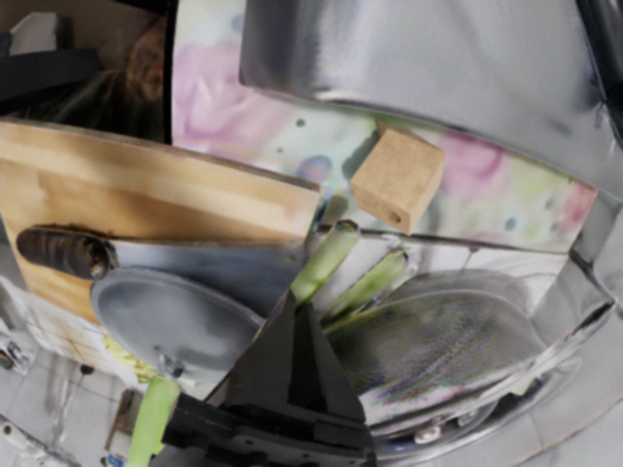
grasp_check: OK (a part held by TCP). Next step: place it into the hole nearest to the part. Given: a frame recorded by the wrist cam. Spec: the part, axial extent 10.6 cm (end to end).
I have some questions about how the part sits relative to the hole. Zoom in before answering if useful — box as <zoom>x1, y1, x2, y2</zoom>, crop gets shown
<zoom>270, 170, 420, 320</zoom>
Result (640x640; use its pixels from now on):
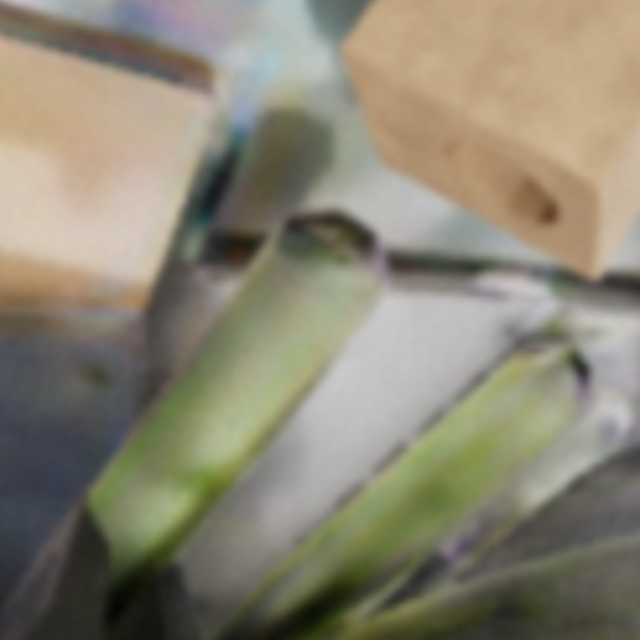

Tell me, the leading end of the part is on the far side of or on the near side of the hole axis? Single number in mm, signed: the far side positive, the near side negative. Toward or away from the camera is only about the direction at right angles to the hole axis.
8.1

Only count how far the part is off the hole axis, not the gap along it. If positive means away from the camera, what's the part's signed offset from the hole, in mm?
+8.1 mm

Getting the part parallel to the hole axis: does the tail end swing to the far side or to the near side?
near side

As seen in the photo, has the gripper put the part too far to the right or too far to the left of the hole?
It has put it too far to the left.

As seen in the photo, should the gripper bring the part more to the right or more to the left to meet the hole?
It should bring it more to the right.

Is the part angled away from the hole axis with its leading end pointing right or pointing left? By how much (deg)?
right, 1°

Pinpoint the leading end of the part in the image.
[359, 221]

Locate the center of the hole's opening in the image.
[501, 183]

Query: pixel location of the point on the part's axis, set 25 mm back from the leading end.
[243, 382]

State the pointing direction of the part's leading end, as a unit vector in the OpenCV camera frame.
[0.57, -0.81, -0.14]

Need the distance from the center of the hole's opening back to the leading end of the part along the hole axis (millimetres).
11.8 mm

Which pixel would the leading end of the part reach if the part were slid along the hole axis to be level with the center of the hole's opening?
[411, 147]
